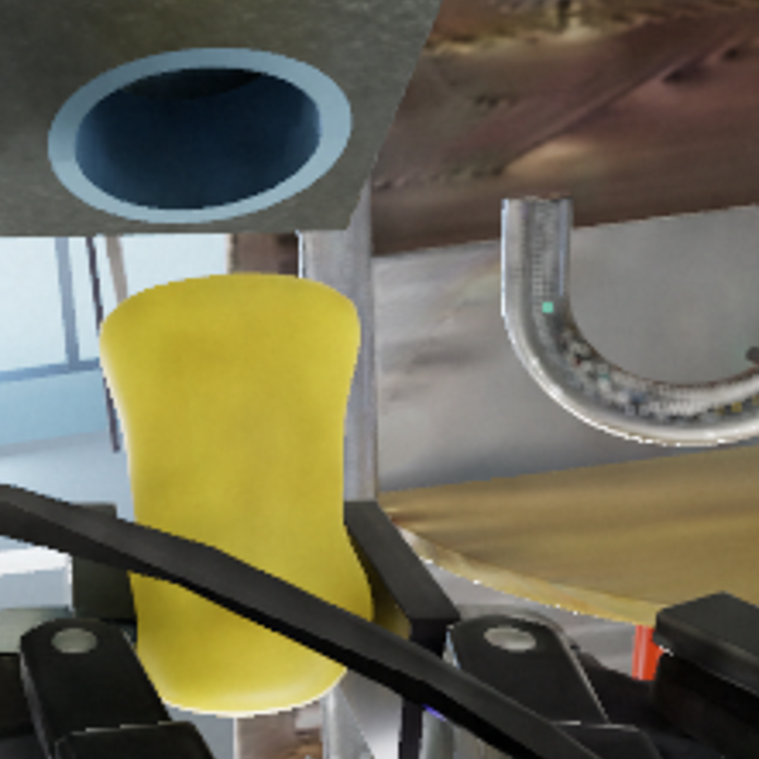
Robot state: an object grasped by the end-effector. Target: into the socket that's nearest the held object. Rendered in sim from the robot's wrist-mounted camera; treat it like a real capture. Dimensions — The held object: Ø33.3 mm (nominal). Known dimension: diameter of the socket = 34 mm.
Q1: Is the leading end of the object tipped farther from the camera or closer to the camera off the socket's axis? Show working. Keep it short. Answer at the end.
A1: If it were straight, the object would be seen about 63° from end-on
It's seen about 71° from end-on
Its rear end leans 71 - 63 = 8° farther from the camera, so its leading end points closer to the camera
So: closer
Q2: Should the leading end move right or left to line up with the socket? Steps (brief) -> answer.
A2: Leading end at [223, 314], socket at [195, 144]
Gap along the axis ≈ 26.6 mm
Pushed straight in, it lands at [214, 143]
Its miss has a component of 19.7 px right
Scale that way ≈ 7.35 px/mm
Offset = 19.7 / 7.35 = 2.7 mm
So: left
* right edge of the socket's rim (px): [322, 130]
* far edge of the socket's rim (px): [199, 209]
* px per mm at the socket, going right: 7.3
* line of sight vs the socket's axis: 56 deg
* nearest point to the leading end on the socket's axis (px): [202, 315]
